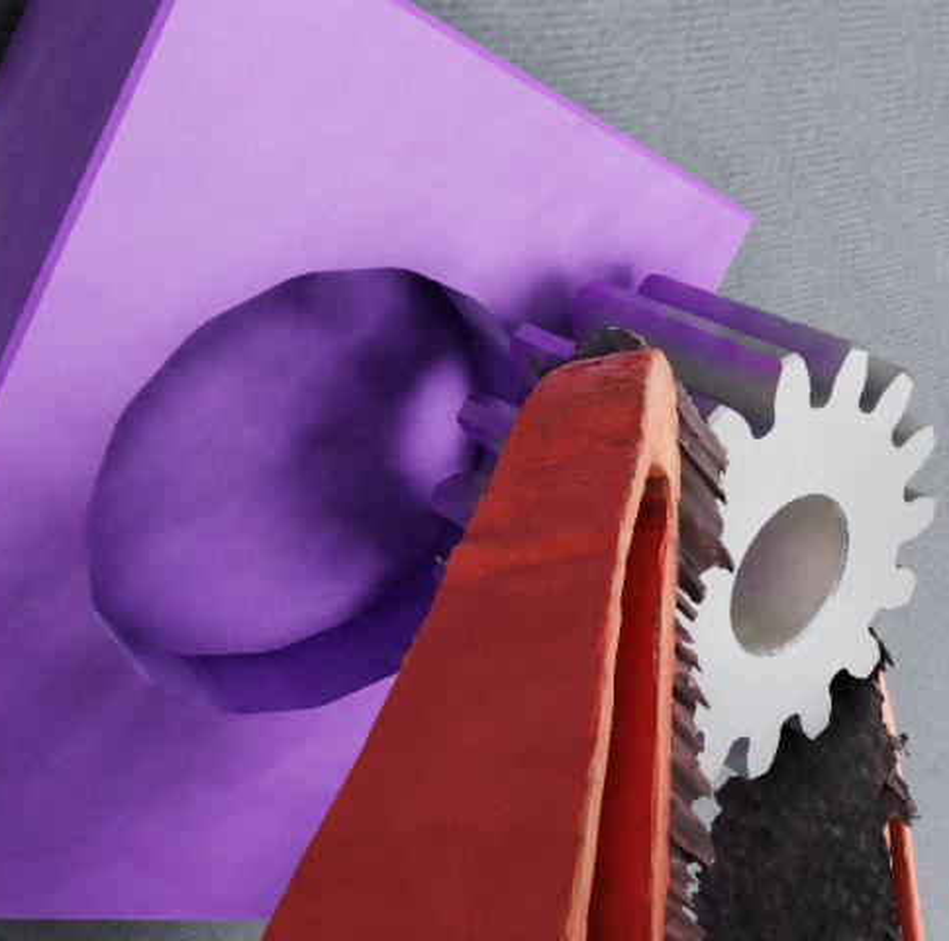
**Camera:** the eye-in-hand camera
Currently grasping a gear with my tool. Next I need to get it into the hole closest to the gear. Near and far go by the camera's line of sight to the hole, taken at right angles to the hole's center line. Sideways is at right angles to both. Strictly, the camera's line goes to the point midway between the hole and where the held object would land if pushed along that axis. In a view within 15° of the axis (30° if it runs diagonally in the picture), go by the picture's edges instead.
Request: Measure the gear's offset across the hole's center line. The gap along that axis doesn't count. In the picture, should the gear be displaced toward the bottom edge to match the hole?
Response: Yes

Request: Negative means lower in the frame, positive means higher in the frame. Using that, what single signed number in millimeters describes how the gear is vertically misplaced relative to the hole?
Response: +18.2 mm

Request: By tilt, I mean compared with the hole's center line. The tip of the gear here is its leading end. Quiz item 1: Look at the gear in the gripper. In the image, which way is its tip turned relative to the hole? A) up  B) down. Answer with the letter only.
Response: B

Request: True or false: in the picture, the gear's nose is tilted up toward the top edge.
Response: False

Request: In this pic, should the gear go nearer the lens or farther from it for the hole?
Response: Nearer

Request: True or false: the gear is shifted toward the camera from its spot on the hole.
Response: False

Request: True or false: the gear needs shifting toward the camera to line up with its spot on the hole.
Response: True
